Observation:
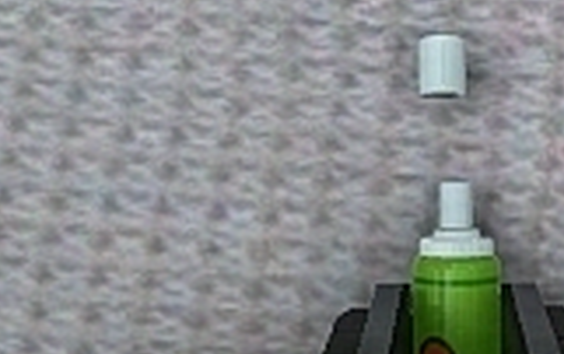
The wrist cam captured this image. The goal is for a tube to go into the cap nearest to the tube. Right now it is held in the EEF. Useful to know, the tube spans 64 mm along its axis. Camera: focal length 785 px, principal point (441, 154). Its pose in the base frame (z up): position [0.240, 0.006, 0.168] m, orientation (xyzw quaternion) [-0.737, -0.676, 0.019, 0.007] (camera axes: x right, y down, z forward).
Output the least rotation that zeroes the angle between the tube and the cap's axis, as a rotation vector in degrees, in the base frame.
[0, 0, 0]

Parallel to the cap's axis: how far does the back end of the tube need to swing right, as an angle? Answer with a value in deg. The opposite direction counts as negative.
0

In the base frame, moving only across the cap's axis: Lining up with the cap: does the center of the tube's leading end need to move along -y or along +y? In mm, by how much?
-y, 2.5 mm

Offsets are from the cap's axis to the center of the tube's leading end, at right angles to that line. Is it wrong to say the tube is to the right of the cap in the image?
No

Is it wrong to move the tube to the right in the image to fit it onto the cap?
Yes

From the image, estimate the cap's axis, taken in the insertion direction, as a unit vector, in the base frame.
[-1.00, 0.08, 0.00]

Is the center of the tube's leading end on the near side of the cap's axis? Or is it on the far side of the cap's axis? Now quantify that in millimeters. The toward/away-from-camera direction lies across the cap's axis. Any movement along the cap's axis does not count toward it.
Hard to tell from this view: somewhere between 13.0 mm to the near side and 13.0 mm to the far side. I'd look again from closer, or from another side.

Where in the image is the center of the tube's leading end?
(455, 183)

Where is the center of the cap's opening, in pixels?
(442, 94)

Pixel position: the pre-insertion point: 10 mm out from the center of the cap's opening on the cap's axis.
(442, 144)

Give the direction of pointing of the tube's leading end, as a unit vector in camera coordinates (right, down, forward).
[-0.01, -1.00, 0.04]

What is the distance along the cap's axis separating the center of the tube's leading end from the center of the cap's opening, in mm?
17.7 mm

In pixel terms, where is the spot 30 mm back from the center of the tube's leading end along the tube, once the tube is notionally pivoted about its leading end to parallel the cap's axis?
(457, 332)

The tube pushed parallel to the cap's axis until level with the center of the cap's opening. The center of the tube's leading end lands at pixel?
(454, 95)
